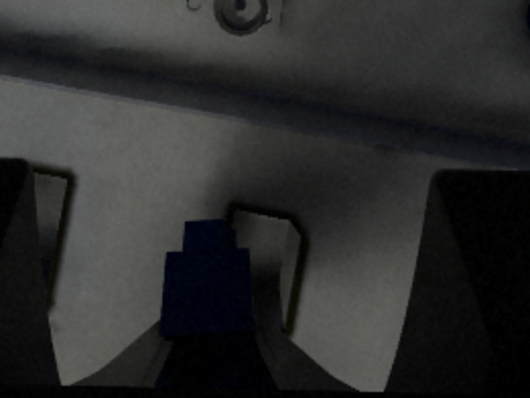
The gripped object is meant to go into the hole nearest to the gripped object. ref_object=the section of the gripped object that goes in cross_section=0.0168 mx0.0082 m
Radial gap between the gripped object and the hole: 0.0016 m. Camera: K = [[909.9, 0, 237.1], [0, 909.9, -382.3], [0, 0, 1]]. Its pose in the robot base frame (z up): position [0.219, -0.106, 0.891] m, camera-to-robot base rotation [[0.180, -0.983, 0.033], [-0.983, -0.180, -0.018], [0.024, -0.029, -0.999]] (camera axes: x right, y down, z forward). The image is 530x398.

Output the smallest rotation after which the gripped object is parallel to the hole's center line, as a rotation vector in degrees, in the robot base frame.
[0, 1, 0]
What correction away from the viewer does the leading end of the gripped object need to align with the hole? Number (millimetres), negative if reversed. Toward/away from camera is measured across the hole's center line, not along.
5
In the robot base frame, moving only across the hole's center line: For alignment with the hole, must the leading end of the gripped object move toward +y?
No
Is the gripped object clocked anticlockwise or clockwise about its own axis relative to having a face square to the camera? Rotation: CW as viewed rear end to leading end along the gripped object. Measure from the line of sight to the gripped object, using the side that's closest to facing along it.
Anticlockwise
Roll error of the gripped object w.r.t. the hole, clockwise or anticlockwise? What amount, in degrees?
Anticlockwise, 13.9 degrees
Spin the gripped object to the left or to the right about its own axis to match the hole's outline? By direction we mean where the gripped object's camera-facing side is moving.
Right
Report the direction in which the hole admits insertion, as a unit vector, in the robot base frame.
[0.00, 0.00, -1.00]
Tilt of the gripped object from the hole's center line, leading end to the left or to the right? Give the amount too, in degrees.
Right, 0.5 degrees
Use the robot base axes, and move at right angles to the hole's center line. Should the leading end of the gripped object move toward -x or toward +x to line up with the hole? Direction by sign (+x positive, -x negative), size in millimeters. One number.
-3
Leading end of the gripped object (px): [213, 273]
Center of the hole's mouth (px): [259, 278]
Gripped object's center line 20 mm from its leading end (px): [211, 379]
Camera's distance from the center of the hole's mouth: 18.0 cm
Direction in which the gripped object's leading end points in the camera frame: [-0.02, 0.02, 1.00]
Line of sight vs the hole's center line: 34.4 degrees
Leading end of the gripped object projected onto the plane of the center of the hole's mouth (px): [213, 250]
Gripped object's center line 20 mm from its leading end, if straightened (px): [212, 378]
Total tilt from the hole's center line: 0.8 degrees
